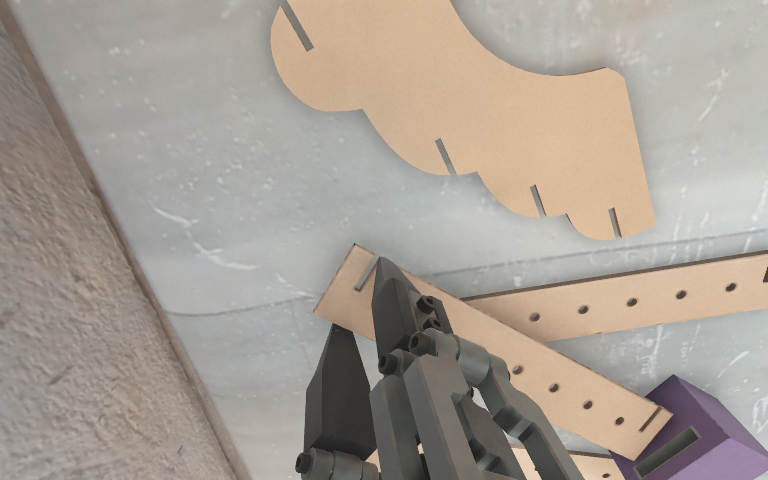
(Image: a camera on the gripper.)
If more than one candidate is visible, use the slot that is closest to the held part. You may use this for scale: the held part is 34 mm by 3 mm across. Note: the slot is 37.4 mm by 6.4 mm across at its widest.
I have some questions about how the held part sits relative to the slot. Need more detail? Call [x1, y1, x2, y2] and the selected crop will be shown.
[450, 170, 760, 480]
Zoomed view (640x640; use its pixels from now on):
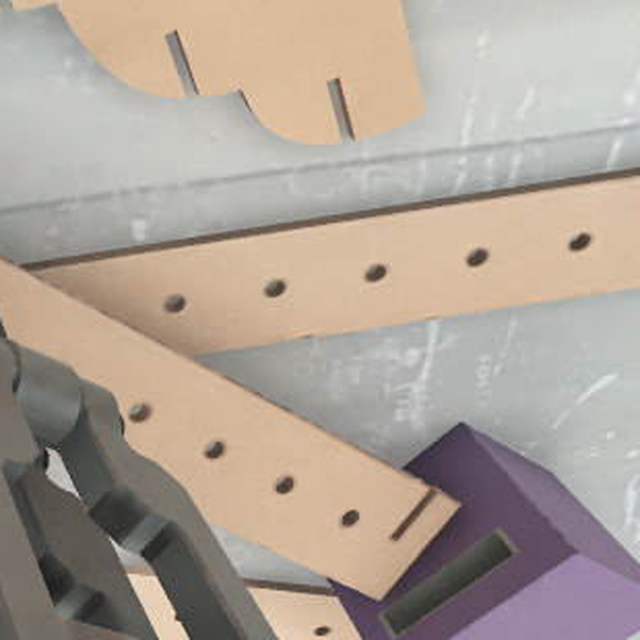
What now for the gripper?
Roll the held part 12° clockwise, as seen from its rear end. Shift the held part 5.1 mm toward the bottom of the picture and 7.0 mm to the near side. Then guide it straight in.
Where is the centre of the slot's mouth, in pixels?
x=444, y=584
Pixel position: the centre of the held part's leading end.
x=415, y=548
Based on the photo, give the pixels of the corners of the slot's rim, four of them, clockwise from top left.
x=381, y=612, x=495, y=531, x=514, y=554, x=396, y=636
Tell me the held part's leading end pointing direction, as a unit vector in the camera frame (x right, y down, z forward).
[0.84, 0.46, 0.28]
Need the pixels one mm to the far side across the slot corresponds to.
4.3
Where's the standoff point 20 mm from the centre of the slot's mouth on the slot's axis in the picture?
x=393, y=560
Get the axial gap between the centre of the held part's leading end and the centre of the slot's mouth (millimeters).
3.7
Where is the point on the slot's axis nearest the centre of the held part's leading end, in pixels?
x=435, y=580
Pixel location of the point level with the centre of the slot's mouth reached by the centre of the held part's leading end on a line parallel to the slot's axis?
x=424, y=553
